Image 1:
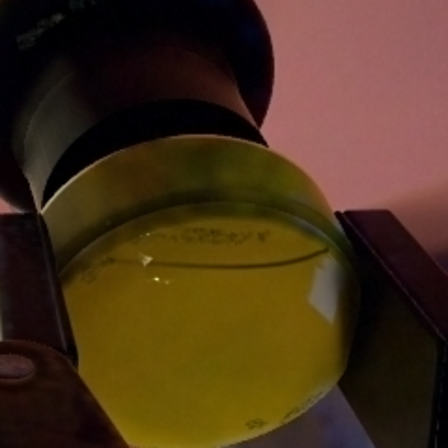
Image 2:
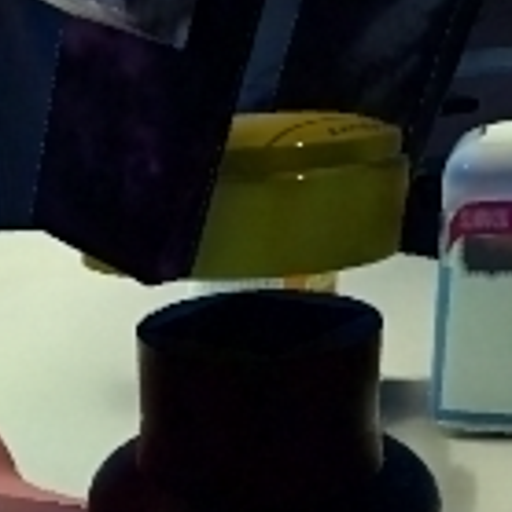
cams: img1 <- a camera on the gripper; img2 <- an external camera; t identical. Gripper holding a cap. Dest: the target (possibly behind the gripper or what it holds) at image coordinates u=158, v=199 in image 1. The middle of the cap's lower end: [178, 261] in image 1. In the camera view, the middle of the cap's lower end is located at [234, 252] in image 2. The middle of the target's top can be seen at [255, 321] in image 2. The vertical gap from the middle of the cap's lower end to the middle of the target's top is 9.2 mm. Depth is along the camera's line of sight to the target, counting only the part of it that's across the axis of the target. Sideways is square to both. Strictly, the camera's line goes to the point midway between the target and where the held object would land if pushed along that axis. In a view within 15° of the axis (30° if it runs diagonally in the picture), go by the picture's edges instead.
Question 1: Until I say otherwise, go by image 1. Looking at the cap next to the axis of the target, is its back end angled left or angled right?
left
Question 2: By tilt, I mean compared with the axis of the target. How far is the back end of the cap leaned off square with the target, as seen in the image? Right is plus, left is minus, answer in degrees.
-5°
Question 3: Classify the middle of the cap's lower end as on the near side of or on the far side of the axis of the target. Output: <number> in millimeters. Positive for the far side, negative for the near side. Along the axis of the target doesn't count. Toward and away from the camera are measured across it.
3
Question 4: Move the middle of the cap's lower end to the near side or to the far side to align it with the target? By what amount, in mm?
3 mm to the near side
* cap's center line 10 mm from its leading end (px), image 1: [194, 316]
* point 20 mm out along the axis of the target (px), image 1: [201, 300]
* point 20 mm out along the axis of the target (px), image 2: [254, 169]
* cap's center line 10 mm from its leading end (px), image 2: [235, 174]
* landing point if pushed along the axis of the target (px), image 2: [235, 319]
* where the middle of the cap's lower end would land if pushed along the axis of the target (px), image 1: [160, 216]
